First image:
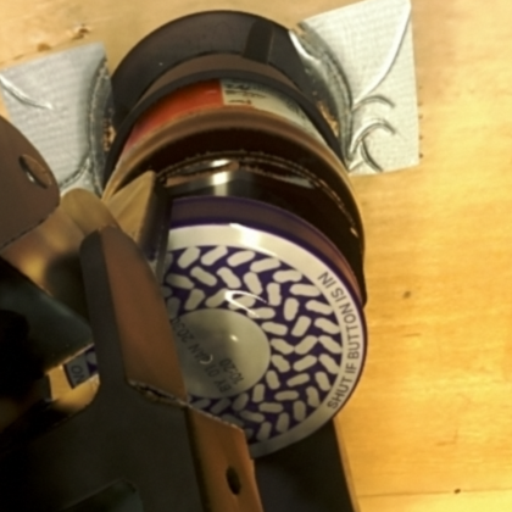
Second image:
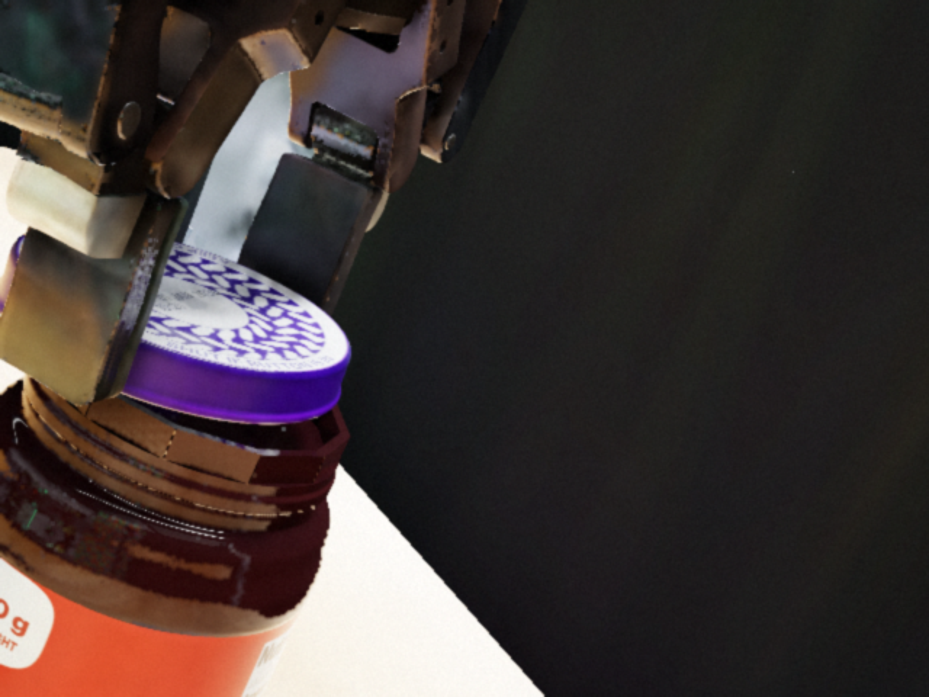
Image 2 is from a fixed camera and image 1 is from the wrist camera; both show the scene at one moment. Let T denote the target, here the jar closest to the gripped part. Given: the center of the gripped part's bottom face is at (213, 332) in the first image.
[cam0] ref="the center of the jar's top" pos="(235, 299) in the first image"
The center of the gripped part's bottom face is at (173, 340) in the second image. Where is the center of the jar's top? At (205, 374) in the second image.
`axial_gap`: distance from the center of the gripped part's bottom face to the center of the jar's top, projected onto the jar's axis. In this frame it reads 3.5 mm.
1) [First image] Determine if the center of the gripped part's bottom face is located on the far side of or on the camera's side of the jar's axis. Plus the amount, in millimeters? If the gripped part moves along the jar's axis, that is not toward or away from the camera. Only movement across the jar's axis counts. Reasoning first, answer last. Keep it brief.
The first image: leading end at (213, 332), jar at (235, 299)
The second image: leading end at (173, 340), jar at (205, 374)
Let g be the gap along the axis, d the offset away from the first image's camera, and s the offset to the right in the first image
s ≈ -5.3 mm
In the first image it looks 6.8 mm out along the axis: 0.49 g + 0.87 d + 0.04 s = 6.8
In the second image it looks 3.7 mm out along the axis: 0.94 g - 0.18 d - 0.29 s = 3.7
Solving: g = 3.5 mm, d = 6.1 mm
So: 6.1 mm to the far side
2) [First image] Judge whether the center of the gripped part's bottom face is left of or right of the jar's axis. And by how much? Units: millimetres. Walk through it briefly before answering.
Leading end at (213, 332), jar at (235, 299)
Gap along the axis ≈ 3.5 mm
Pushed straight on, it lands at (213, 324)
Its miss has a component of 23.4 px left
Scale that way ≈ 4.43 px/mm
Offset = 23.4 / 4.43 = 5.3 mm
So: 5.3 mm left
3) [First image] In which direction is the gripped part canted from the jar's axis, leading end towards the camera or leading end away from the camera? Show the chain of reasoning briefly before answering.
Leading end at (213, 332)
10 mm back along its center line: (213, 360)
If it were straight, that would be at (214, 358)
The difference has a component of 2.5 px away from the camera
At about 3.96 px/mm, that's 2.5 / 3.96 = 0.6 mm
Its back end leans asin(0.6 / 10) = 3° that way, so its leading end points towards the camera
So: towards
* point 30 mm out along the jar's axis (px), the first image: (243, 381)
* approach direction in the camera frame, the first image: [-0.02, -0.48, 0.88]
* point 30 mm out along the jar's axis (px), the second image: (266, 232)
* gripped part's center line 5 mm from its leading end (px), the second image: (181, 316)
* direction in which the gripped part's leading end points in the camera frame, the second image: [-0.36, 0.89, 0.27]
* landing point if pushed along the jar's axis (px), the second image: (166, 356)
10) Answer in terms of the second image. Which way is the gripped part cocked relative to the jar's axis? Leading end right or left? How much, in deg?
4° right
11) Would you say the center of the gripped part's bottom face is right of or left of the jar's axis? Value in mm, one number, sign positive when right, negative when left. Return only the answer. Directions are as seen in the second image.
-8.0
